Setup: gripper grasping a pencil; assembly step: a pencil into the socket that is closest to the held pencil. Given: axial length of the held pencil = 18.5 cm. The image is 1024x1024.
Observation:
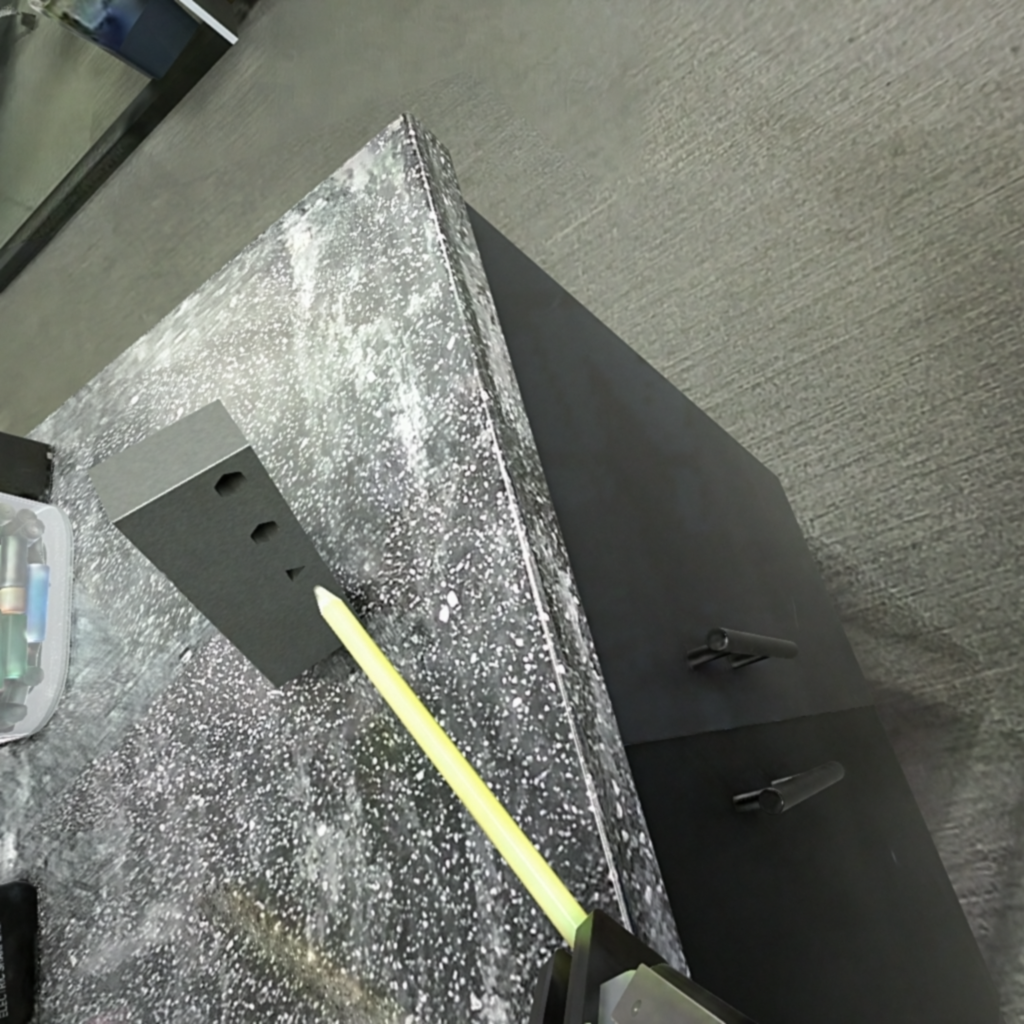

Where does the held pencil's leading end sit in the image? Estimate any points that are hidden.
[316, 587]
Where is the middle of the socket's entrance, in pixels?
[265, 532]
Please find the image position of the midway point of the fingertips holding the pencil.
[604, 965]
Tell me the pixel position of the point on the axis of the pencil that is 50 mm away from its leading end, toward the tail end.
[400, 697]
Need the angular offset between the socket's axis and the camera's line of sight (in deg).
48.4°
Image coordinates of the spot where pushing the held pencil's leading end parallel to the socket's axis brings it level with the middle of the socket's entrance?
[278, 528]
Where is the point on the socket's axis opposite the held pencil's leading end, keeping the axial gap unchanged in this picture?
[302, 591]
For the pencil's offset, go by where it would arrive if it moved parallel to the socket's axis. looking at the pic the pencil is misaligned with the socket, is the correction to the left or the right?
to the left
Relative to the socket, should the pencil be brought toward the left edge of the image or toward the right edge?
It should be brought toward the left edge.
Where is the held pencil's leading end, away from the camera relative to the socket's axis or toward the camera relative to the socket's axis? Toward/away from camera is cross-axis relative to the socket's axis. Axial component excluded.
Away
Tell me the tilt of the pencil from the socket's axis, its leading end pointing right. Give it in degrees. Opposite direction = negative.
-3.5
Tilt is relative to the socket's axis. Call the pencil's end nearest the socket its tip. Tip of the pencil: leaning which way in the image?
Left
